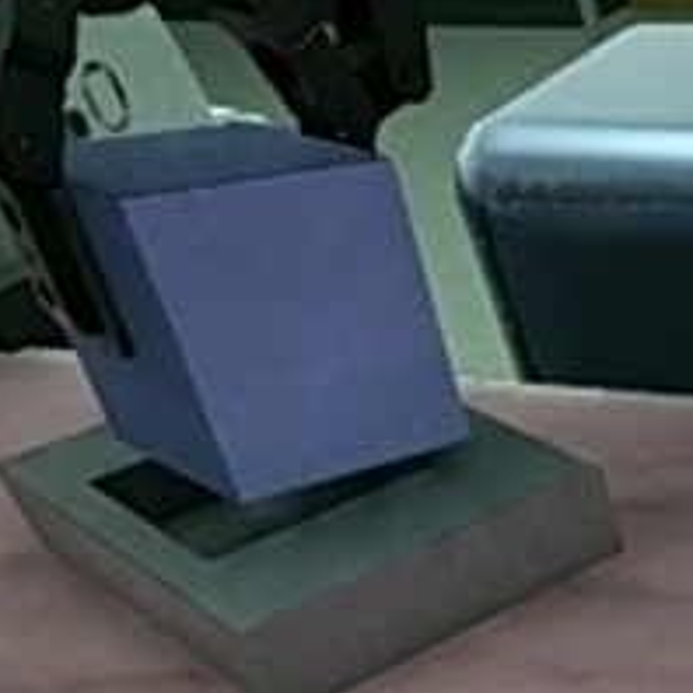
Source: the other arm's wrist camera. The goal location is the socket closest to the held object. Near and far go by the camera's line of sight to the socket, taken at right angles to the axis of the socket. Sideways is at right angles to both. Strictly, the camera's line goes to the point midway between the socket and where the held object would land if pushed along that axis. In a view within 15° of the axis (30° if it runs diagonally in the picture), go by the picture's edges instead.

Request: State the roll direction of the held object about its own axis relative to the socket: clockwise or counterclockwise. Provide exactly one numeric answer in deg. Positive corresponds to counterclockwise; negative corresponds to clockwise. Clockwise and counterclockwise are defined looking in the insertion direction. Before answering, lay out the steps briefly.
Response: Across its leading end, its midline runs from (174, 472) to (405, 410)
Matched to the socket, that would run from (173, 471) to (406, 411)
So it's rolled about 1° counterclockwise
Answer: 1

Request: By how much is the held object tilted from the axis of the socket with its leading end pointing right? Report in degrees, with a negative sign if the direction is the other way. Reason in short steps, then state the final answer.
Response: Leading end at (295, 440)
50 mm back along its center line: (220, 236)
If it were straight, that would be at (201, 242)
The difference has a component of 21.0 px right
At about 4.26 px/mm, that's 21.0 / 4.26 = 4.9 mm
Its upper end leans asin(4.9 / 50) = 6° that way, so its leading end points left
Answer: -6

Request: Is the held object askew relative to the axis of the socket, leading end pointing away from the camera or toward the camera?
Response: toward

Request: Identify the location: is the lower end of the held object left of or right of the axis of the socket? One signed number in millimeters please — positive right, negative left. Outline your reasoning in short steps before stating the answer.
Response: Leading end at (295, 440), socket at (262, 472)
Gap along the axis ≈ 6.3 mm
Pushed straight in, it lands at (306, 462)
Its miss has a component of 44.5 px right
Scale that way ≈ 3.8 px/mm
Offset = 44.5 / 3.8 = 11.7 mm
Answer: 11.7

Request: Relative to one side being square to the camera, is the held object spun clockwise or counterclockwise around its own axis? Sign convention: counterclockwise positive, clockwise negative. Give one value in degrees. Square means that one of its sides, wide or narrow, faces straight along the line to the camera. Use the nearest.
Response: 22

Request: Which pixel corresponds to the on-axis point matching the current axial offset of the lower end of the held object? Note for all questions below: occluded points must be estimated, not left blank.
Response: (251, 450)
